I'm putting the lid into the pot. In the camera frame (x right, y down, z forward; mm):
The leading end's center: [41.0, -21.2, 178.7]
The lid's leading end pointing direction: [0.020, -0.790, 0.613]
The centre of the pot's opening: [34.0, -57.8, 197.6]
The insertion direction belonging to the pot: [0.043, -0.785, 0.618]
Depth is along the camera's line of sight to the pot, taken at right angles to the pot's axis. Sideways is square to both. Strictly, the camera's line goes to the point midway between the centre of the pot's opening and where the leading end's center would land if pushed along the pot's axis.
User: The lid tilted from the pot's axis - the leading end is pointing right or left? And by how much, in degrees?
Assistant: 1° left

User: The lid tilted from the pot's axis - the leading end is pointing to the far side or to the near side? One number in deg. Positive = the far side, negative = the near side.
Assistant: -1

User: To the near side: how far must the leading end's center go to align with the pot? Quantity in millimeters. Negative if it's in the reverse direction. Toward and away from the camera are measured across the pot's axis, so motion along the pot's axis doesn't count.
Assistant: 9.7

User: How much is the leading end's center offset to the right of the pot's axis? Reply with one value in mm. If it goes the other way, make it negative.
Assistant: 6.6
